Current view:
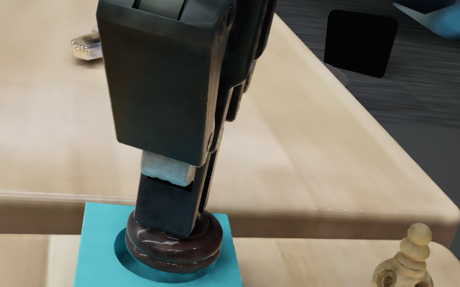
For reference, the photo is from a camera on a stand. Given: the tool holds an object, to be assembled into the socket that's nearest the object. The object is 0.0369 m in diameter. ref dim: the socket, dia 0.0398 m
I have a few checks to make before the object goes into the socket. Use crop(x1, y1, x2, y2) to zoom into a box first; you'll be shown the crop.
crop(100, 97, 290, 287)
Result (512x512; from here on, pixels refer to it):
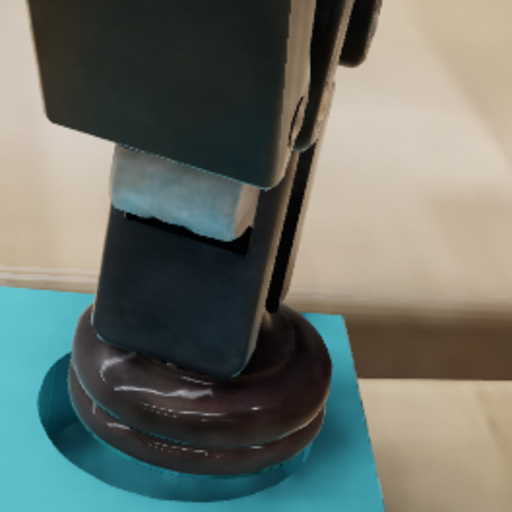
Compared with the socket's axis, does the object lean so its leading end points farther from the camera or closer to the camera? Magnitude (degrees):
Closer, 0.2 degrees
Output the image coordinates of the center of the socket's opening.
(176, 411)
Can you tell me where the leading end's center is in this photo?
(195, 402)
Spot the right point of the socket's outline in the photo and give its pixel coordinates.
(314, 433)
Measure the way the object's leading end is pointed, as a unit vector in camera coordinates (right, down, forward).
[-0.19, 0.88, 0.43]
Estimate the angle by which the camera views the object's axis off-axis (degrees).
54.0 degrees
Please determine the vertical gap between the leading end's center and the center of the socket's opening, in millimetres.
2.4 mm
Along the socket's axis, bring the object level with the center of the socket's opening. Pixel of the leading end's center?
(193, 415)
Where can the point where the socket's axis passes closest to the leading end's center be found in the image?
(179, 397)
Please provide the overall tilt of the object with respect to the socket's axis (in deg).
0.2 degrees
